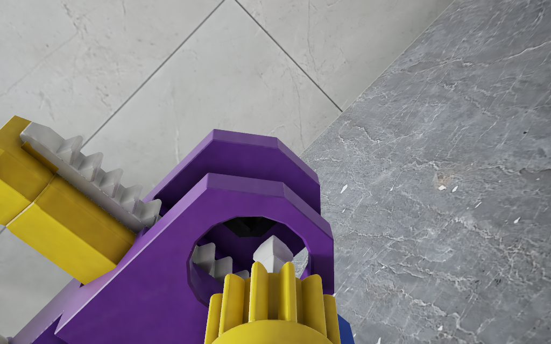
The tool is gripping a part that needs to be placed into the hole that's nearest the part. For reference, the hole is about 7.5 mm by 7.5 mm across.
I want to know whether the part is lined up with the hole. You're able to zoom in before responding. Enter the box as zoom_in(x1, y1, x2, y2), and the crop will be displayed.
zoom_in(180, 114, 410, 344)
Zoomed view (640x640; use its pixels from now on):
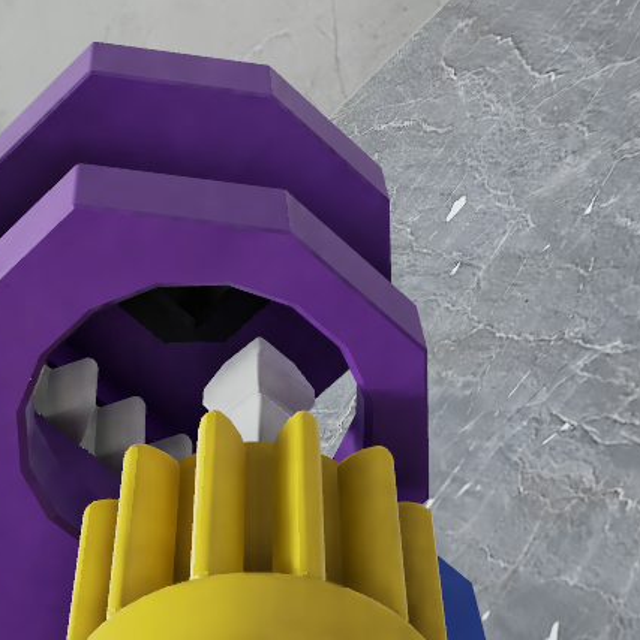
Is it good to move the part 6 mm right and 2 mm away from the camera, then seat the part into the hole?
Not yet. That move goes the wrong way. Tilt the part's back end 3 degrees right and 5 degrees towards the camera, pivoting on its leading end. Move the part 6 mm left and 2 mm away from the camera. Then guide it straight in.
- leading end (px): (259,363)
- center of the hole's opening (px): (192,275)
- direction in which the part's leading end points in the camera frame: [0.00, -0.51, 0.86]
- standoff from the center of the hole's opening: 20 mm
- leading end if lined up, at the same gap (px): (195,384)
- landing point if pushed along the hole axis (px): (249,256)
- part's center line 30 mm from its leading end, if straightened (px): (279,585)
